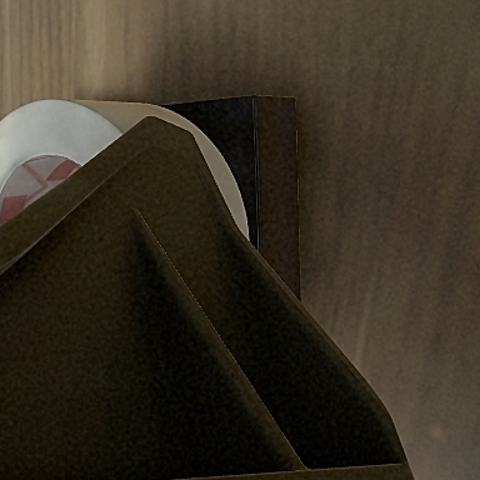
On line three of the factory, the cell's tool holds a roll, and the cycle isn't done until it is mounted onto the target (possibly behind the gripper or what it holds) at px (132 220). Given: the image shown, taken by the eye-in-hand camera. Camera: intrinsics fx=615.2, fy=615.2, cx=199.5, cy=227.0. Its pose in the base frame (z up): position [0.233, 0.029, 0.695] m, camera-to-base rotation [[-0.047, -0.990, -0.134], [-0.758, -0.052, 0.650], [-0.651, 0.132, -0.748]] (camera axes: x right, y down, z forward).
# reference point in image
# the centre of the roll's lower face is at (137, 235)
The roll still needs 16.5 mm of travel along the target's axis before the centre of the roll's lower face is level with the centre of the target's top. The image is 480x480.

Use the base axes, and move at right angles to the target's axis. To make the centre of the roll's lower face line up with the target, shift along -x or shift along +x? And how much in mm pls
+x, 1.0 mm
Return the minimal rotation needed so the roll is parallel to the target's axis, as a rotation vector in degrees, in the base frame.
[-6, 0, 0]
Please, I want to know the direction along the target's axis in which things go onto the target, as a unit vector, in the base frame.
[0.00, 0.00, -1.00]
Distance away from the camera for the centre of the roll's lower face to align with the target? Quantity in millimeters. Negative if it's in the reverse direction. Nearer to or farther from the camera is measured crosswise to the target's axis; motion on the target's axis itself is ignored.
19.1
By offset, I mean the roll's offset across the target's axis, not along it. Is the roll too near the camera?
Yes
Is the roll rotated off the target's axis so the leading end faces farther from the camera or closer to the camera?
Farther
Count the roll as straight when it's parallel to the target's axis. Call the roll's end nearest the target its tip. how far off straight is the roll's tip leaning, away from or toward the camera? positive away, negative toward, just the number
+6°
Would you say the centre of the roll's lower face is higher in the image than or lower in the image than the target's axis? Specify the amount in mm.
Lower, 4.4 mm
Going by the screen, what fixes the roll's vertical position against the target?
Bring it higher
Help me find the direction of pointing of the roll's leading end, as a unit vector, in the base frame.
[-0.01, 0.10, -1.00]
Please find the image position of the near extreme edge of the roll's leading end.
(247, 216)
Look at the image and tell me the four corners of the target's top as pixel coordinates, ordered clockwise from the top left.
(32, 117), (256, 93), (265, 356), (47, 306)
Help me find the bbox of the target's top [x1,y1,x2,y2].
[32, 93, 265, 356]
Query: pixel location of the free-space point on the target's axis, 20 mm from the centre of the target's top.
(78, 229)
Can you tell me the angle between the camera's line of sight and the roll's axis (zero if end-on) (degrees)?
42°
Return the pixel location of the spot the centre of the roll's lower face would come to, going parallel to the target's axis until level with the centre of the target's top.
(181, 227)
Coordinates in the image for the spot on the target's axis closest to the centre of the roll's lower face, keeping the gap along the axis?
(88, 227)
